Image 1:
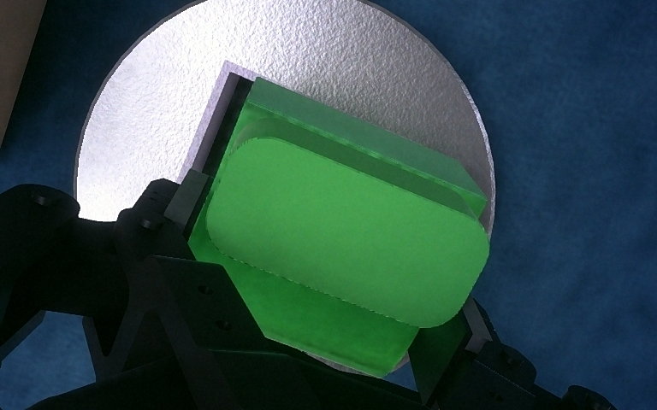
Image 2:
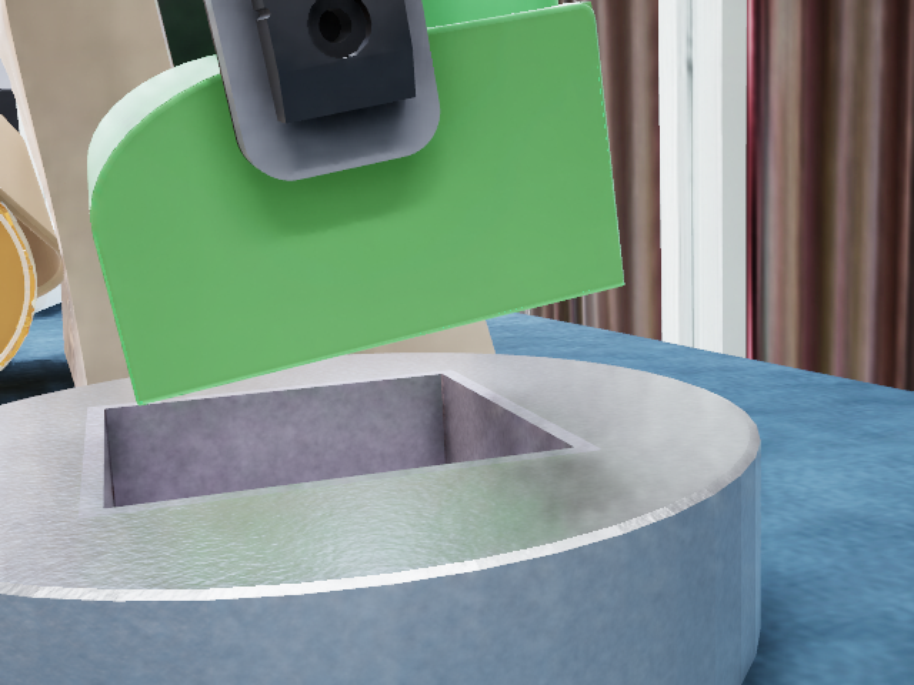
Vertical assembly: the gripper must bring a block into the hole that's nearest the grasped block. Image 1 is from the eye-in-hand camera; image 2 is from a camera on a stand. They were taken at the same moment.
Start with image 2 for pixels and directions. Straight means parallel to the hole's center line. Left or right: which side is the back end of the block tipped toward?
Left

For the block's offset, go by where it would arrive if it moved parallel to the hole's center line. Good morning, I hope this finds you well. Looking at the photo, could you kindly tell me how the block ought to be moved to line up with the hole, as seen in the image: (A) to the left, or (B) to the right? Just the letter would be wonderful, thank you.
A

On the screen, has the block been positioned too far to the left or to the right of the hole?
It has been positioned too far to the right.

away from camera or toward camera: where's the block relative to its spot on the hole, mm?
toward camera, 10 mm

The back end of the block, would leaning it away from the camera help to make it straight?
Yes
